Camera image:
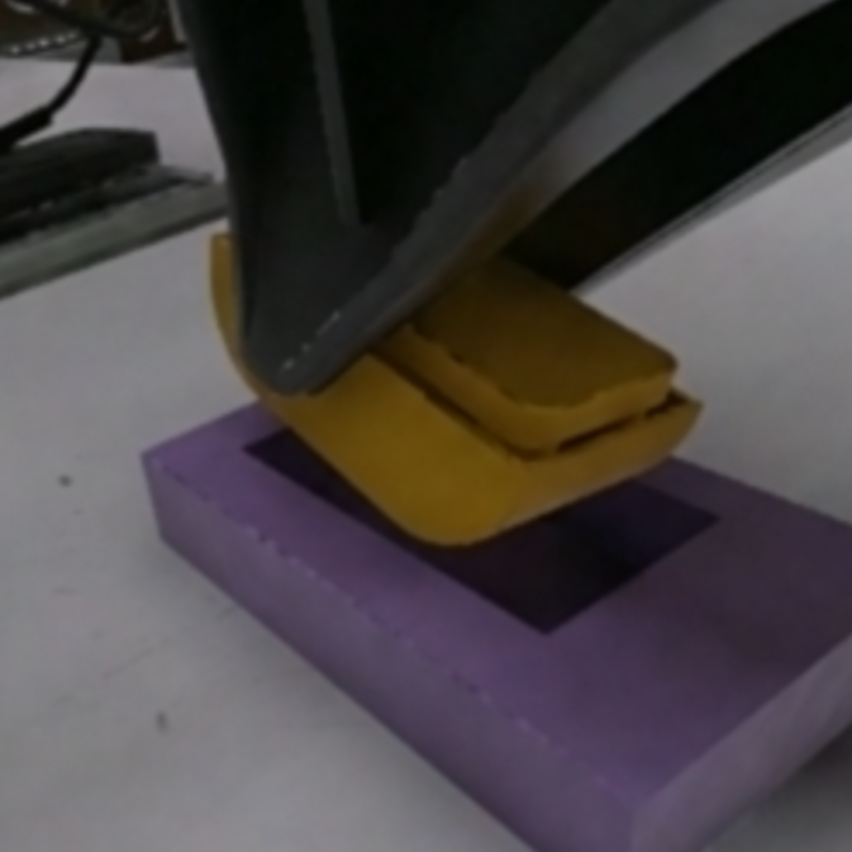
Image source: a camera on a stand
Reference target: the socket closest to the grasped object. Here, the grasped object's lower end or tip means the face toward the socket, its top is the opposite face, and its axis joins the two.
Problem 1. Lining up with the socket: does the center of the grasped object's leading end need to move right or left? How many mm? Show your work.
Lower end at (405, 427), socket at (451, 479)
Gap along the axis ≈ 7.5 mm
Pushed straight in, it lands at (408, 471)
Its miss has a component of 43.1 px left
Scale that way ≈ 6.79 px/mm
Offset = 43.1 / 6.79 = 6.3 mm
=> Right, 6.3 mm

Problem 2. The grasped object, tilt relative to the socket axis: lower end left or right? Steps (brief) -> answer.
Lower end at (405, 427)
20 mm back along its center line: (437, 304)
If it were straight, that would be at (397, 298)
The difference has a component of 39.6 px right
At about 7.58 px/mm, that's 39.6 / 7.58 = 5.2 mm
Its top leans asin(5.2 / 20) = 15° that way, so its lower end points left
=> Left

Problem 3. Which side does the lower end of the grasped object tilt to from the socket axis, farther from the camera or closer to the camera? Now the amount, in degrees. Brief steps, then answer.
If it were straight, the grasped object would be seen about 61° from end-on
It's seen about 57° from end-on
Its top leans 61 - 57 = 4° closer to the camera, so its lower end points farther from the camera
=> Farther, 4 deg

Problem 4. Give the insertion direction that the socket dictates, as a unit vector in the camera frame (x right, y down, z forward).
[0.15, 0.81, 0.56]

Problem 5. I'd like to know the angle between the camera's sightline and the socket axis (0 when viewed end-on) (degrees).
58 deg
